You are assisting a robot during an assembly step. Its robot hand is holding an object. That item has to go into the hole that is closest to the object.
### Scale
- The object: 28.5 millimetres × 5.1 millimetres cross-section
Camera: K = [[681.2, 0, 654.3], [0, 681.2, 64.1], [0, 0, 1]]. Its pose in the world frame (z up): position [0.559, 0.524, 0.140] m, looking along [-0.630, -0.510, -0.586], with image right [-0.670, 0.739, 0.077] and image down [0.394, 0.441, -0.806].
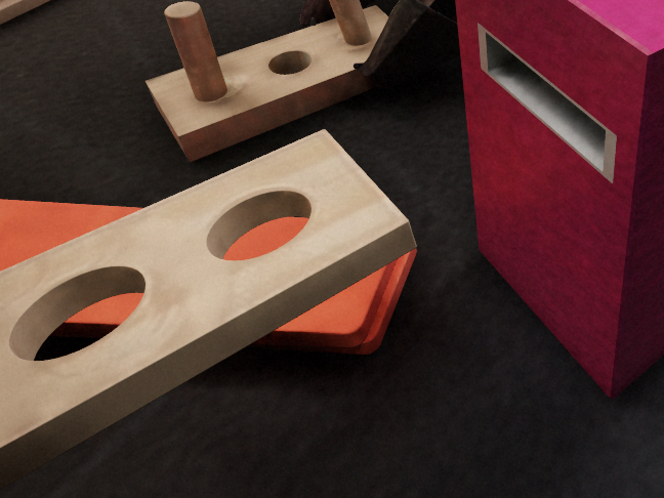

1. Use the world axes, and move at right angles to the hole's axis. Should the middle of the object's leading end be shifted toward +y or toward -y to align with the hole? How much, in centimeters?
+y, 0.24 cm

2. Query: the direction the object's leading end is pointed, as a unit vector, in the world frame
[-1.00, 0.08, 0.04]

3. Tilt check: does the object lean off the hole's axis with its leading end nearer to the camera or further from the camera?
Nearer

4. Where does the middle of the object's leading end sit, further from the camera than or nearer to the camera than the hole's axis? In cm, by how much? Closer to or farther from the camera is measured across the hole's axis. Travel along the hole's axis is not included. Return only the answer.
Further, 0.36 cm

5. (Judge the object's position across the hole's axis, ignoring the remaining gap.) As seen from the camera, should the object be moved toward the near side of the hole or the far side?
near

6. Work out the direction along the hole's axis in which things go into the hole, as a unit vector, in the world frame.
[-1.00, 0.06, 0.00]

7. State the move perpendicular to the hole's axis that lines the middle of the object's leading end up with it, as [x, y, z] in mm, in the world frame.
[0.2, 2.4, 2.6]

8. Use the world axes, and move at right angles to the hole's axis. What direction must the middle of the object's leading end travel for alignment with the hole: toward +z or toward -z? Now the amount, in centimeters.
+z, 0.26 cm

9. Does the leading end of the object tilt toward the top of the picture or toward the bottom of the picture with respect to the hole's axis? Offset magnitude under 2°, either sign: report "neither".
neither

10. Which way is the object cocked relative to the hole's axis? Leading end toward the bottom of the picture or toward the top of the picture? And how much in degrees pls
Up, 1°

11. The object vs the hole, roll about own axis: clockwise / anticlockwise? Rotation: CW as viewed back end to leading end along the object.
Anticlockwise

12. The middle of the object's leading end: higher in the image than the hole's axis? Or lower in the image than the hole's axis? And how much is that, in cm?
Lower, 0.01 cm

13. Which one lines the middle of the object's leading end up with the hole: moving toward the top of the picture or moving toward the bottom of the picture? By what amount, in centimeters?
Up, 0.01 cm

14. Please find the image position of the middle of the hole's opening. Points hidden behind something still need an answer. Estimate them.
[541, 98]

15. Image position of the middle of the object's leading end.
[368, 183]

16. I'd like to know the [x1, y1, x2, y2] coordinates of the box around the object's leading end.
[326, 127, 417, 247]

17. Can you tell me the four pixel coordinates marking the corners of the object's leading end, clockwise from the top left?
[326, 127], [409, 220], [417, 247], [335, 152]

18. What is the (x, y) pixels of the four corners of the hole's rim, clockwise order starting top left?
[485, 31], [605, 130], [602, 172], [488, 72]

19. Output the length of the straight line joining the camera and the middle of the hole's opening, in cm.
11.6 cm

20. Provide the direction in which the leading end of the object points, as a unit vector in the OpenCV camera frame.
[0.73, -0.39, 0.56]

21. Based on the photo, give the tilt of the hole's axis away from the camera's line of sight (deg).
63°

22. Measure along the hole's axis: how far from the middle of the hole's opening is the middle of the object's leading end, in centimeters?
2.93 cm

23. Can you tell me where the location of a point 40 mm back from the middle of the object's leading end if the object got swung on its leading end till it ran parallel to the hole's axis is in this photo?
[23, 351]

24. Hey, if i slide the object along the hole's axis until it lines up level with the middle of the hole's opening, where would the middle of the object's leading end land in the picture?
[532, 103]

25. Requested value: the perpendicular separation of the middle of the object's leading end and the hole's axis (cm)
0.36 cm
